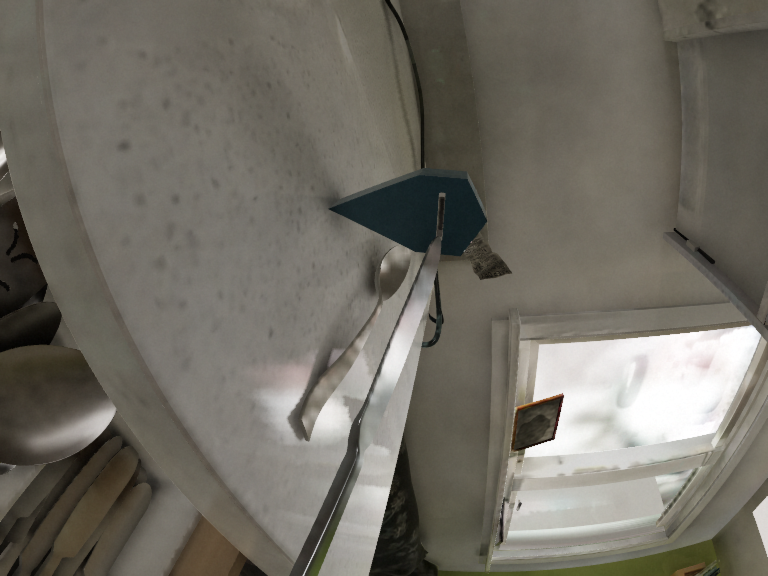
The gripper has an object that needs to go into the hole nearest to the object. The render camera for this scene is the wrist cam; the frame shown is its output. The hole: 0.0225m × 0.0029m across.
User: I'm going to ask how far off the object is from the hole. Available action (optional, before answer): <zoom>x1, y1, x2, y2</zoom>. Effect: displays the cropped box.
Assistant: <zoom>280, 120, 540, 380</zoom>
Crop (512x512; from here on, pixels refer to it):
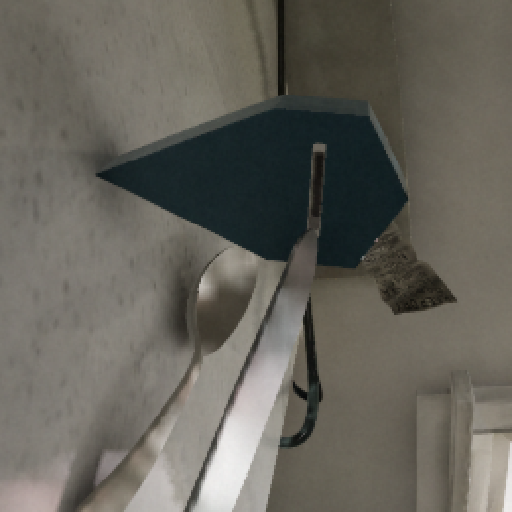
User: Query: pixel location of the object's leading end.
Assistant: x=315, y=239
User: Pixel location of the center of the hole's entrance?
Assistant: x=316, y=191
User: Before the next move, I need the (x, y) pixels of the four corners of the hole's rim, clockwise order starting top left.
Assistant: x=313, y=150, x=324, y=151, x=318, y=230, x=308, y=229
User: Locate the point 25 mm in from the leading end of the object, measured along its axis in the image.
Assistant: x=286, y=316
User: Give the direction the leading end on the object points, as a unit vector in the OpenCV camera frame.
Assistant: [0.34, -0.73, 0.59]
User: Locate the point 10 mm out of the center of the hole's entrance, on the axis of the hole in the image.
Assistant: x=313, y=202
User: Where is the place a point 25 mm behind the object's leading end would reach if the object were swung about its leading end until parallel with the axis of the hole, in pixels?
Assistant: x=307, y=282
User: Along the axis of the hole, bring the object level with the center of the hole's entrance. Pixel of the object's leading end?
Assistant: x=322, y=201
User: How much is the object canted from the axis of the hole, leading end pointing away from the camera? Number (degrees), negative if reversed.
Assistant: -22
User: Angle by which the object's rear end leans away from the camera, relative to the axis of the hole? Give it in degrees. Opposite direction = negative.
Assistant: 22
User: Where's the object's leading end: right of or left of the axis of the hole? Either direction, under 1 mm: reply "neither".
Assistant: right
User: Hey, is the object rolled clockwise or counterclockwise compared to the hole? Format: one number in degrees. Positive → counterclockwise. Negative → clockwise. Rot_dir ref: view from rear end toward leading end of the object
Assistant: 3
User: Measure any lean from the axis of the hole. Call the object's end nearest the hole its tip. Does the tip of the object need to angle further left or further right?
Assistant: Further left
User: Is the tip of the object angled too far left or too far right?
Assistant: Too far right
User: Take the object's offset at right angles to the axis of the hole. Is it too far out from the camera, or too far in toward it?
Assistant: Too far out from the camera, 2.6 mm.
